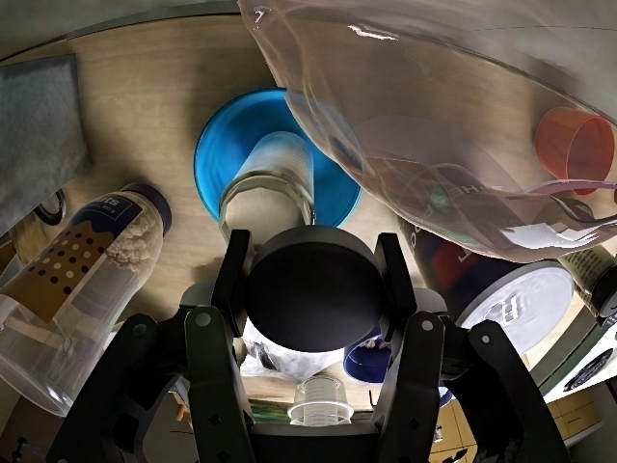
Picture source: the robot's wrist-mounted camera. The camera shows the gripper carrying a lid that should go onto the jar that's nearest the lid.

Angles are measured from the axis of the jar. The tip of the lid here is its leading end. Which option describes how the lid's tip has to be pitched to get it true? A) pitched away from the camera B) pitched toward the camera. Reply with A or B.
B

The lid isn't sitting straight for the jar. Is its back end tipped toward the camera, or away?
Toward

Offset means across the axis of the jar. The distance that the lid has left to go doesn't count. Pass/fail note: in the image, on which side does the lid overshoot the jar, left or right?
Right

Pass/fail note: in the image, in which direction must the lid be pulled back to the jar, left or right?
Left

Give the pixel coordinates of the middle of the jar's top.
(263, 227)

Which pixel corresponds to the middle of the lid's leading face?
(314, 285)

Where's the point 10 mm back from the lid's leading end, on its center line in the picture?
(314, 301)

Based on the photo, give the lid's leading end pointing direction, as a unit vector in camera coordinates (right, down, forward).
[0.01, -0.43, 0.91]

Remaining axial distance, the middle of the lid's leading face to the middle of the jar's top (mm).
35.5 mm

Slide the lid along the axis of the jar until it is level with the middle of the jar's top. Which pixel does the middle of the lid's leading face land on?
(314, 234)

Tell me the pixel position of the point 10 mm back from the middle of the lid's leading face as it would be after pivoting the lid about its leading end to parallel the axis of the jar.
(314, 304)

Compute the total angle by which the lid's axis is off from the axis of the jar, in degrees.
7°
